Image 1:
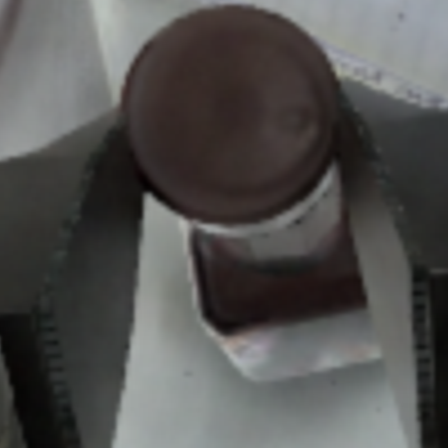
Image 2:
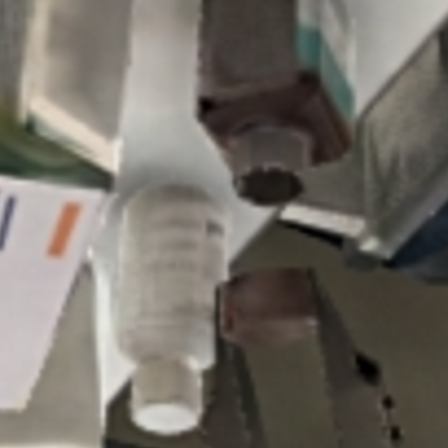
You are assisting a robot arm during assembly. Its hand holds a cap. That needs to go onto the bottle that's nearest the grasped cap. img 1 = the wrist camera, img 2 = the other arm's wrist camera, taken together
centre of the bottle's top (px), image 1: (272, 174)
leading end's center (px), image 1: (239, 134)
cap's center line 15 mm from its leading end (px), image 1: (230, 109)
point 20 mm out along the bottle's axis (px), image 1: (258, 121)
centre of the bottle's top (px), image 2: (271, 186)
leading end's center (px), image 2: (267, 282)
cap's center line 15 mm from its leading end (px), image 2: (272, 333)
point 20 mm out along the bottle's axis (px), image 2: (270, 245)
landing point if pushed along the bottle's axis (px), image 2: (269, 199)
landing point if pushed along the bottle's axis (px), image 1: (262, 209)
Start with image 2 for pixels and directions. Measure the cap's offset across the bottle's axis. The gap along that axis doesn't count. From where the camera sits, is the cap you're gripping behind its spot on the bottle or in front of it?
Behind
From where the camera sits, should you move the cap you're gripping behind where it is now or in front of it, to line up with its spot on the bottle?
In front
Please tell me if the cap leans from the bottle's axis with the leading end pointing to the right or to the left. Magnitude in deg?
left, 6°
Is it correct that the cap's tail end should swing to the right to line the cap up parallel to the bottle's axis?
no
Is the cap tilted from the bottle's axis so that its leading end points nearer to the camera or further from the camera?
nearer
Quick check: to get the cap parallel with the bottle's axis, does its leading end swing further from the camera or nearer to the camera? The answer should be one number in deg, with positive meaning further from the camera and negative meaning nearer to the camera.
13
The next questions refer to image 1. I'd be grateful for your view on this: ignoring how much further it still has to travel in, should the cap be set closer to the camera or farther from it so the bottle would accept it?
farther
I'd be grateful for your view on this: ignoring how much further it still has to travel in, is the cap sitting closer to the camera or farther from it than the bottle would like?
closer
